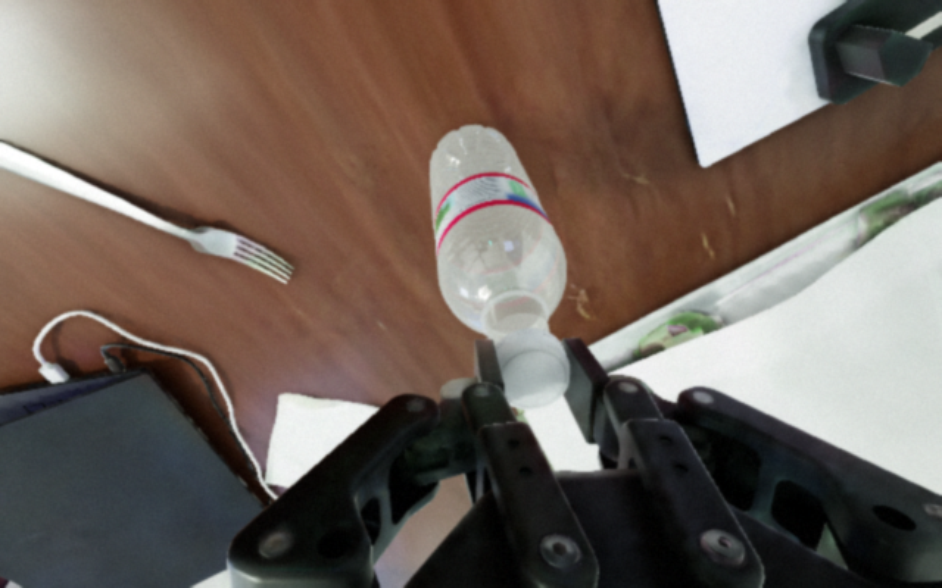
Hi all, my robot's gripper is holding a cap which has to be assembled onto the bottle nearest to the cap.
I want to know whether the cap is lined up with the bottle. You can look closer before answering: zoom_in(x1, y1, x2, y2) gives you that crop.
zoom_in(450, 280, 600, 430)
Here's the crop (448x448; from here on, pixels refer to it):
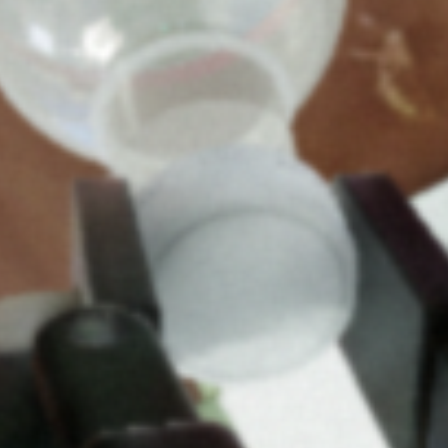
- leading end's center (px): (229, 244)
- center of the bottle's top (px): (207, 167)
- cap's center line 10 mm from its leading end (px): (243, 288)
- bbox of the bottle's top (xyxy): [117, 97, 295, 232]
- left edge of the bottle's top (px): (119, 191)
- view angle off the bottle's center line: 43 degrees
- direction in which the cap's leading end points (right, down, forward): [-0.05, -0.39, 0.92]
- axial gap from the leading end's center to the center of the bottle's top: 16.8 mm
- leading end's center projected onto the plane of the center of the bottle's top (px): (205, 157)
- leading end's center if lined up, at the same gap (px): (231, 255)
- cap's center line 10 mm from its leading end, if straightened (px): (246, 303)
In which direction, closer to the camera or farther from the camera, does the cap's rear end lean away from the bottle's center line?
closer
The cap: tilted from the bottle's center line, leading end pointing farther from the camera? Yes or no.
yes
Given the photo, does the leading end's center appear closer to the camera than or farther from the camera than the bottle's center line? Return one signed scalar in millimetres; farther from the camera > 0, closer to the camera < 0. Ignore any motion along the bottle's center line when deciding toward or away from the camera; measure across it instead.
-2.0
